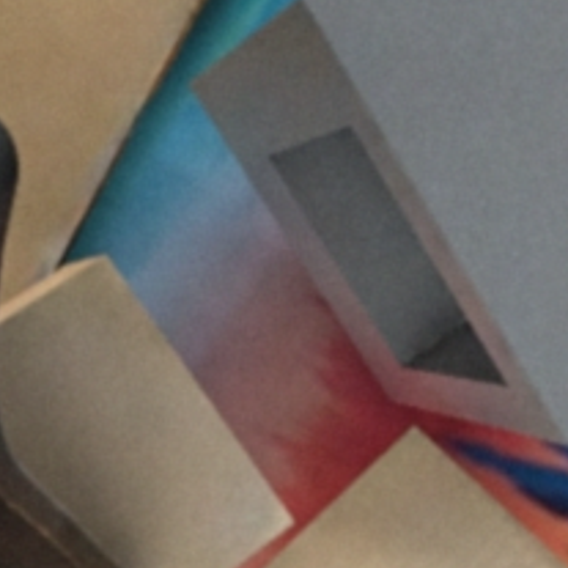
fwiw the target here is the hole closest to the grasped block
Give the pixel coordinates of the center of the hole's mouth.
(379, 263)

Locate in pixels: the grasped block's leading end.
(172, 383)

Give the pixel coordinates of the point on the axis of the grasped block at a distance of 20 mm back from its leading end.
(86, 443)

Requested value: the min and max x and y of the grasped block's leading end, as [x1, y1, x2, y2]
[67, 253, 295, 523]

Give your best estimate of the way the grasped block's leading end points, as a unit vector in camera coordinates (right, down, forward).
[0.75, -0.58, 0.32]

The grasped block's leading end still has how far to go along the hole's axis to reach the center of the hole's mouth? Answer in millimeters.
51 mm

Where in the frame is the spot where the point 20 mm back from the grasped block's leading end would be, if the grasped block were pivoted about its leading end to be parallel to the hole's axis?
(85, 442)

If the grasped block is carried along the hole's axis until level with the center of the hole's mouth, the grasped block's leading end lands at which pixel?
(375, 244)

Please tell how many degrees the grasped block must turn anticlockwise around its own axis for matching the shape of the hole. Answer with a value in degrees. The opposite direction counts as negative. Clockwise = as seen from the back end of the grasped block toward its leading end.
0

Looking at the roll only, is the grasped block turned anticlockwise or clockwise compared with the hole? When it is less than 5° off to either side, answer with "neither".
neither

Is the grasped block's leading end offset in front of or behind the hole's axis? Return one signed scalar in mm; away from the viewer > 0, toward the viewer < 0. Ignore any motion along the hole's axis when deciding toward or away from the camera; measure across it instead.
-5

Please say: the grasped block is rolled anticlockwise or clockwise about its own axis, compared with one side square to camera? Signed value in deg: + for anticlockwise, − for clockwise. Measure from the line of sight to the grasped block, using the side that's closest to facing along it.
-9
